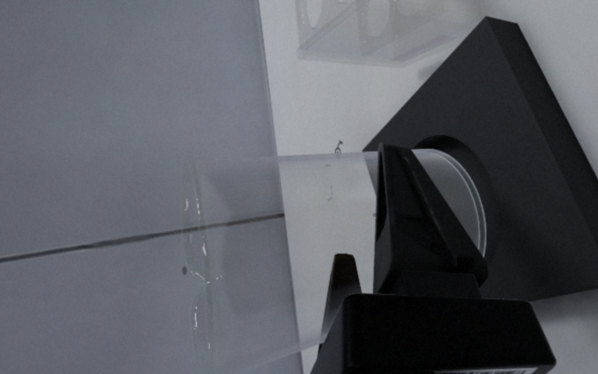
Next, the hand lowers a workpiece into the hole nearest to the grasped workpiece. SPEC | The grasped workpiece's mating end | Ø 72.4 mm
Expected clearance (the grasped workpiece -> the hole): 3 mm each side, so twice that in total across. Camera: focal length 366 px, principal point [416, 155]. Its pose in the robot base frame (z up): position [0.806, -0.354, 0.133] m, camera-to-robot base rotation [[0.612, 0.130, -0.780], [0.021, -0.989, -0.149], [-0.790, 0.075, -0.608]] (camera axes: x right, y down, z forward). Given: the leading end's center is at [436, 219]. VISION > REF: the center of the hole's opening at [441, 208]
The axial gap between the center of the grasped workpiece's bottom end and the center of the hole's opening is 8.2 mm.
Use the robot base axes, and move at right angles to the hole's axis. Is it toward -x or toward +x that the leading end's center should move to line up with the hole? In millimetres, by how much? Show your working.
Move toward the bottom of the picture ≈ -5.0 mm, along [0.39, -0.92, 0.00]
Move away from the viewer ≈ 4.1 mm, along [-0.92, -0.39, 0.00]
x: -5.0 × 0.39 + 4.1 × -0.92 = -5.7 mm
Answer: -x, 5.7 mm

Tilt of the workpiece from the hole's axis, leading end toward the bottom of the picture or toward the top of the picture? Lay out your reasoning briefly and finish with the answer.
Leading end at [436, 219]
50 mm back along its center line: [346, 237]
If it were straight, that would be at [348, 240]
The difference has a component of 3.5 px toward the top of the picture
At about 2.38 px/mm, that's 3.5 / 2.38 = 1.5 mm
Its tail end leans asin(1.5 / 50) = 2° that way, so its leading end points toward the bottom of the picture
Answer: Down

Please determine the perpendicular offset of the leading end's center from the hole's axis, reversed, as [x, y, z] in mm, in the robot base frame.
[-5.7, 3.0, 0.0]

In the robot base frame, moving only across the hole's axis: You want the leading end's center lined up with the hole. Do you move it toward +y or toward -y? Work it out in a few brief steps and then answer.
Move toward the bottom of the picture ≈ -5.0 mm, along [0.39, -0.92, 0.00]
Move away from the viewer ≈ 4.1 mm, along [-0.92, -0.39, 0.00]
y: -5.0 × -0.92 + 4.1 × -0.39 = 3.0 mm
Answer: +y

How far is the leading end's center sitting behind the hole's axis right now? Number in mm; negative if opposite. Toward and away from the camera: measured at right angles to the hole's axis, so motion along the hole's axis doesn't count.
-4.1

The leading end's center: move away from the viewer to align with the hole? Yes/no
Yes

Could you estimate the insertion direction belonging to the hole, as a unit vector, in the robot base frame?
[0.00, 0.00, -1.00]

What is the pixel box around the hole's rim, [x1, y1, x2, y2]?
[399, 134, 499, 283]

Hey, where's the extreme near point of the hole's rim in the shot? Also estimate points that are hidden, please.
[495, 195]

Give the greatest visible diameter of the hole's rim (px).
150 px

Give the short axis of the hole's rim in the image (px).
96 px

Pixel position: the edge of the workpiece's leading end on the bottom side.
[451, 290]

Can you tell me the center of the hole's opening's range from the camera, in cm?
19.8 cm

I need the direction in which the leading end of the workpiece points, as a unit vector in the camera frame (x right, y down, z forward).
[0.80, -0.05, 0.59]

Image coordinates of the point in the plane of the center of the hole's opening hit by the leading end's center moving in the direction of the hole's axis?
[448, 216]

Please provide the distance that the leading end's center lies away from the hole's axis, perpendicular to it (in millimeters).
6.5 mm
